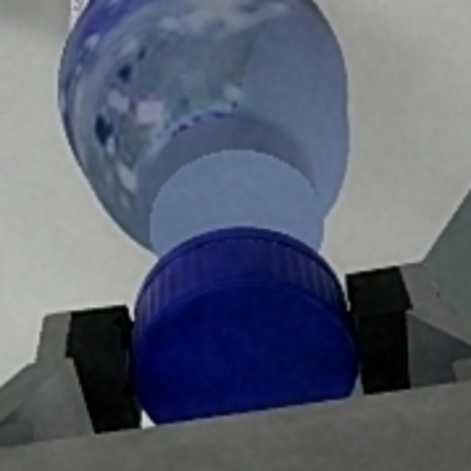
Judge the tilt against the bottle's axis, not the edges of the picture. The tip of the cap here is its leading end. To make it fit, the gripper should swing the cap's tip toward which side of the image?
Left

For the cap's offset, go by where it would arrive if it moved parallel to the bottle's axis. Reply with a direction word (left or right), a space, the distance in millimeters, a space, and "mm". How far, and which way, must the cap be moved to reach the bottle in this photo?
right 3 mm

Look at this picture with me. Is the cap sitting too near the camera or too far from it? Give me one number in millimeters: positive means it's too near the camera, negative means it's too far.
-10 mm
